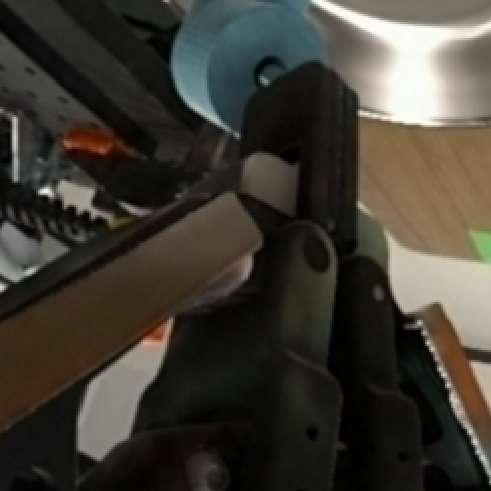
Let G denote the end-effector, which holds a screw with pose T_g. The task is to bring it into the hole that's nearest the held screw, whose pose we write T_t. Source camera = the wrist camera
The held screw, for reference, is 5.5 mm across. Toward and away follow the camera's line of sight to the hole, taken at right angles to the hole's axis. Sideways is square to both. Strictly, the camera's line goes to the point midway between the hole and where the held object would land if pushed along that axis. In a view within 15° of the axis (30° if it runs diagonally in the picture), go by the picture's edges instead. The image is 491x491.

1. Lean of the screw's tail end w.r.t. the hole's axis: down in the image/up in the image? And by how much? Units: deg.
Unclear from this view: somewhere between 18° up and 23° down. A closer look or another angle would help.
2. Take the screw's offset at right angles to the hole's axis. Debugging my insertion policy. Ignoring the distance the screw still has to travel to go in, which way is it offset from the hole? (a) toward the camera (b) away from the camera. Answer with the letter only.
a
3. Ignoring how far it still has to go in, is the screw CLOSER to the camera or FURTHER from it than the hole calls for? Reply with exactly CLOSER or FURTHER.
CLOSER
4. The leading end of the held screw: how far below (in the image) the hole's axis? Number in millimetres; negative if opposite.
1
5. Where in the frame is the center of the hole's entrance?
[270, 74]
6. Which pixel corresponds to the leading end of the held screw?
[270, 77]
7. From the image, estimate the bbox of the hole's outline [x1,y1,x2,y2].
[253, 55, 287, 92]
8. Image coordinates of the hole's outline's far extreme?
[285, 80]
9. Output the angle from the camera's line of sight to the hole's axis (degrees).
28°
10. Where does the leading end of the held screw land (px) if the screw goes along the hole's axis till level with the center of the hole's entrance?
[262, 74]
